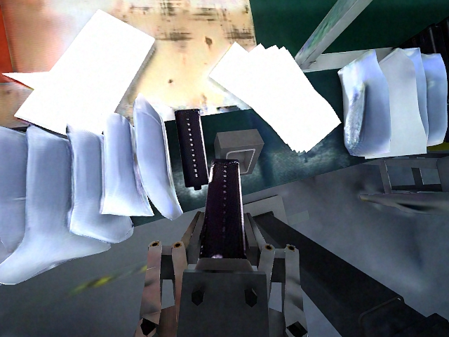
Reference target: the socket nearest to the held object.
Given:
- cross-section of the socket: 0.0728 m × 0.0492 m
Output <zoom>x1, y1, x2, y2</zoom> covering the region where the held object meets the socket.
<zoom>170, 130, 330, 290</zoom>
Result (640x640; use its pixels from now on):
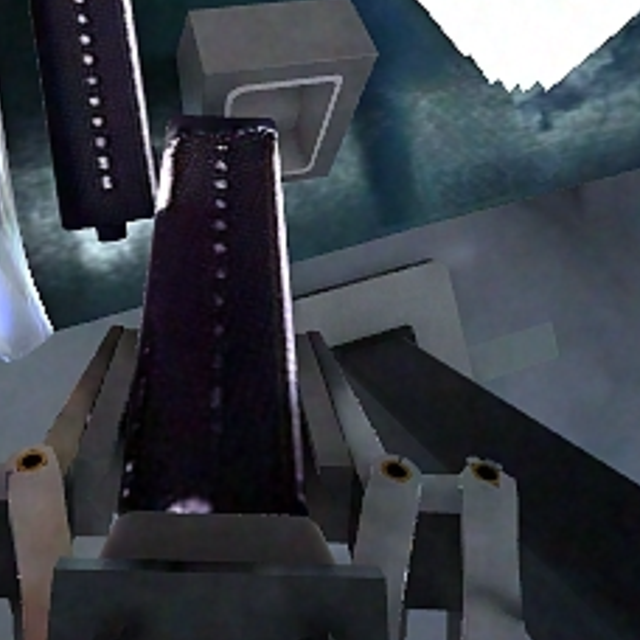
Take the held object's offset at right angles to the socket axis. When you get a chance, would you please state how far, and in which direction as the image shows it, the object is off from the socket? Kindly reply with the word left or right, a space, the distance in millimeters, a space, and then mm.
left 30.9 mm
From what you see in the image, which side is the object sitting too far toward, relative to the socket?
The left
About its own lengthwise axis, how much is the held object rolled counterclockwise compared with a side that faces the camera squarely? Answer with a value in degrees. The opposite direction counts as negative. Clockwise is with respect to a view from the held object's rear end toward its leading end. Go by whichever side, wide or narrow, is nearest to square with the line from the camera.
0
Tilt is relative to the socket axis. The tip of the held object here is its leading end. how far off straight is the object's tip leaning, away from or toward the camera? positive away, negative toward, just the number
+13°
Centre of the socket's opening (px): x=274, y=135
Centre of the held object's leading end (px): x=219, y=169
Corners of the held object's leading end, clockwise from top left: x=168, y=112, x=275, y=116, x=261, y=215, x=173, y=213
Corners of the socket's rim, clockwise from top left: x=232, y=92, x=337, y=80, x=307, y=168, x=223, y=181
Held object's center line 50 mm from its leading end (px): x=217, y=256
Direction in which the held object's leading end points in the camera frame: [0.02, -0.71, 0.71]
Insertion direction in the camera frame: [-0.20, -0.81, 0.55]
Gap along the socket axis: 12.9 mm
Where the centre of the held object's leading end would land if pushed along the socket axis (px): x=214, y=148
